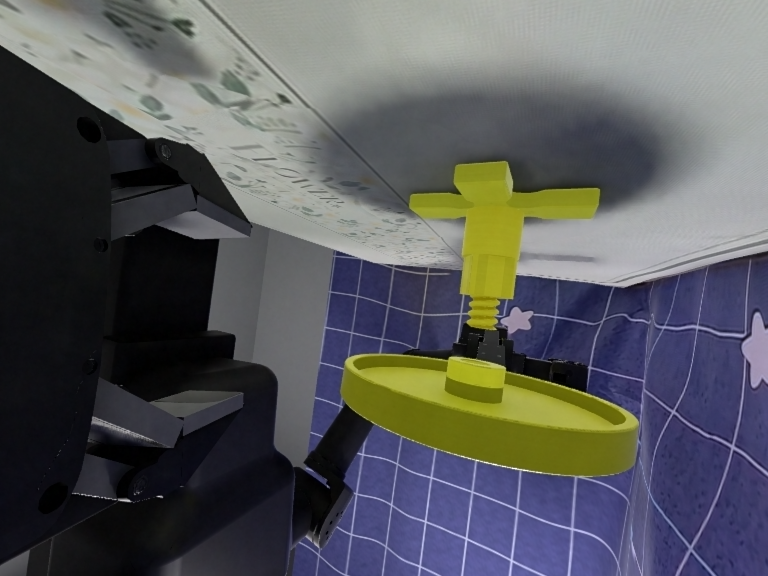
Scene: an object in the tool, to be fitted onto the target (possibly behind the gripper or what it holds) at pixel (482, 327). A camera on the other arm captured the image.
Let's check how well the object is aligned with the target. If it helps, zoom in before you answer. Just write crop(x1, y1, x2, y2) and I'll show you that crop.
crop(360, 290, 510, 440)
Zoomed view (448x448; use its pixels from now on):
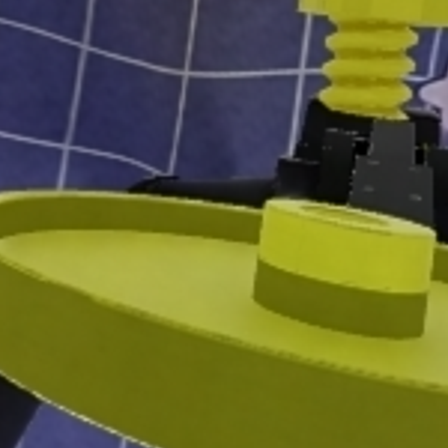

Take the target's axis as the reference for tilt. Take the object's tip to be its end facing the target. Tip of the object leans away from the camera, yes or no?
Yes

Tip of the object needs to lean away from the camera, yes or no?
No
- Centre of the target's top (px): [366, 112]
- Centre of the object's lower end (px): [348, 215]
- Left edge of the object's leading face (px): [265, 200]
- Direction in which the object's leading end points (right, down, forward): [0.15, -0.99, 0.07]
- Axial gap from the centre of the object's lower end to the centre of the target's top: 25.9 mm
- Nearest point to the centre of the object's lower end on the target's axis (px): [353, 215]
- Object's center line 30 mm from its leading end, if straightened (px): [334, 335]
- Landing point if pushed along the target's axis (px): [360, 112]
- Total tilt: 4°
